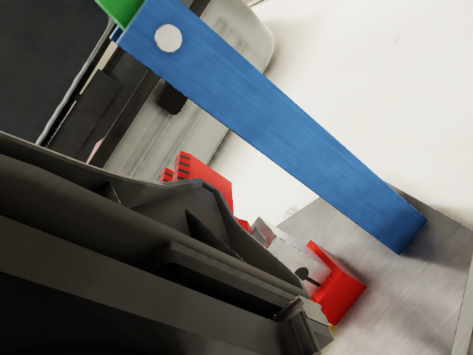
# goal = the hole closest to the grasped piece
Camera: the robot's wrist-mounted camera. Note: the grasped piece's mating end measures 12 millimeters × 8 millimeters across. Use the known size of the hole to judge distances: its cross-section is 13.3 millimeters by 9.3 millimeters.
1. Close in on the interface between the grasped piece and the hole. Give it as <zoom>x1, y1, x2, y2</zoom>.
<zoom>200, 190, 300, 290</zoom>
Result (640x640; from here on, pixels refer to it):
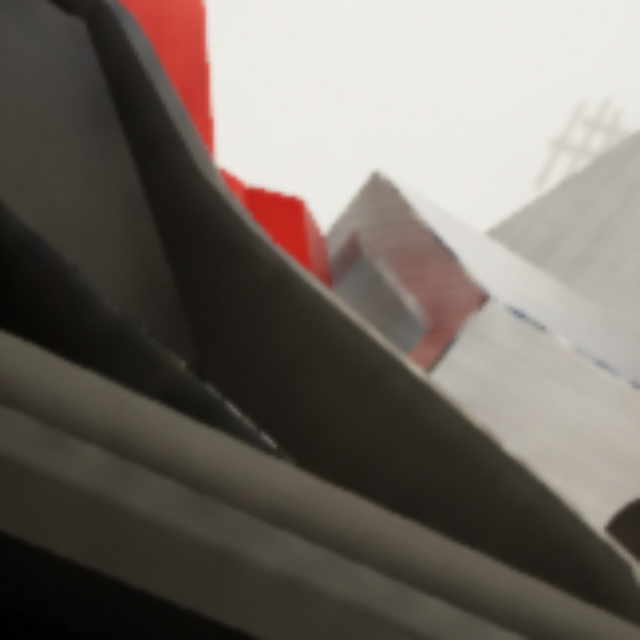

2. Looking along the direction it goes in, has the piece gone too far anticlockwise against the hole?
No
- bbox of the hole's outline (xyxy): [276, 236, 426, 430]

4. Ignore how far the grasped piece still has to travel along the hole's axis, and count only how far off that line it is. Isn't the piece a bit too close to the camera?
No

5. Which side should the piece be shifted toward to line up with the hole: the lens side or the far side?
the lens side
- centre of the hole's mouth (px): (349, 330)
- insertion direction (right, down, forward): [0.73, 0.49, 0.48]
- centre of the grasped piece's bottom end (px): (315, 303)
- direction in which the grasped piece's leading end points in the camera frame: [0.75, 0.52, 0.41]
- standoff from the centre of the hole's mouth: 1.9 mm

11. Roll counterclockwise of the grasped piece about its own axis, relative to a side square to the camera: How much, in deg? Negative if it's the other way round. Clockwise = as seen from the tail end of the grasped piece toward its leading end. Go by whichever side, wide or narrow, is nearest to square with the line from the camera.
-32.6

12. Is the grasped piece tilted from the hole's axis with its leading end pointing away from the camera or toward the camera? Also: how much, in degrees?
toward, 4.7°

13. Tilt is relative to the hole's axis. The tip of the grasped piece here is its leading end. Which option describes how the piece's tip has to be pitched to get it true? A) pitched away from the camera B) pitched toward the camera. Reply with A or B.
A

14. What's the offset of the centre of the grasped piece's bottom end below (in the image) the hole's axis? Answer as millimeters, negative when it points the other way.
-0.5

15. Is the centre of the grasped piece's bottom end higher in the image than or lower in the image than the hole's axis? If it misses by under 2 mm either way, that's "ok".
ok
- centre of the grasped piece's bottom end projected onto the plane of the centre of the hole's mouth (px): (332, 313)
